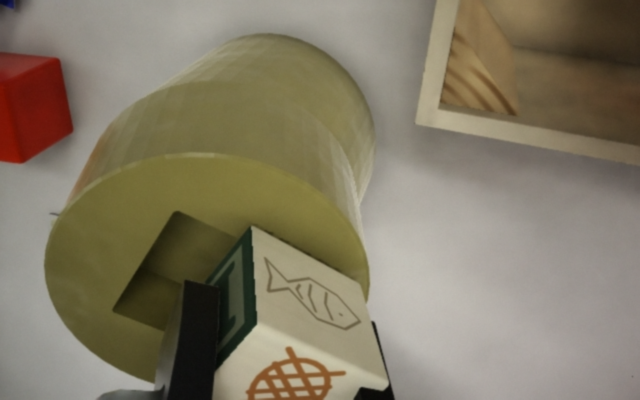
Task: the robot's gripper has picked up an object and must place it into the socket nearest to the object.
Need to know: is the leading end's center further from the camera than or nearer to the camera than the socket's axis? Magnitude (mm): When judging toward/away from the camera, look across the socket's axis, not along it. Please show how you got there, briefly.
Leading end at x=268, y=299, socket at x=210, y=292
Gap along the axis ≈ 6.5 mm
Pushed straight in, it lands at x=269, y=280
Its miss has a component of 16.4 px nearer to the camera
Scale that way ≈ 3.13 px/mm
Offset = 16.4 / 3.13 = 5.2 mm
So: Nearer, 5.2 mm

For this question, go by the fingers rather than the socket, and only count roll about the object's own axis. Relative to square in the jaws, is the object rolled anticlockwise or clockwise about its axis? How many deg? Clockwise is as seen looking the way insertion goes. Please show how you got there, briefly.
Across its leading end, its midline runs from x=211, y=271 to x=321, y=325
Square in the fingers, that would run from x=203, y=284 to x=329, y=314
So it's rolled about 15° clockwise
So: Clockwise, 15°

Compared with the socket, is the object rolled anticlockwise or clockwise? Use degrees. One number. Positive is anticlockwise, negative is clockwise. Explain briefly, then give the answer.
Across its leading end, its midline runs from x=211, y=271 to x=321, y=325
Matched to the socket, that would run from x=208, y=275 to x=324, y=322
So it's rolled about 5° clockwise
So: -5

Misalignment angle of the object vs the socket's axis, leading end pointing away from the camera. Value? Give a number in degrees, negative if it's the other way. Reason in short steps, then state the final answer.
Leading end at x=268, y=299
20 mm back along its center line: x=273, y=365
If it were straight, that would be at x=266, y=370
The difference has a component of 4.7 px nearer to the camera
At about 3.37 px/mm, that's 4.7 / 3.37 = 1.4 mm
Its rear end leans asin(1.4 / 20) = 4° that way, so its leading end points further from the camera
So: 4
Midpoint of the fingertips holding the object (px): x=266, y=332
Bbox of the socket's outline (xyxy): [110, 209, 313, 360]
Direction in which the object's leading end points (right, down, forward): [-0.12, -0.51, 0.85]
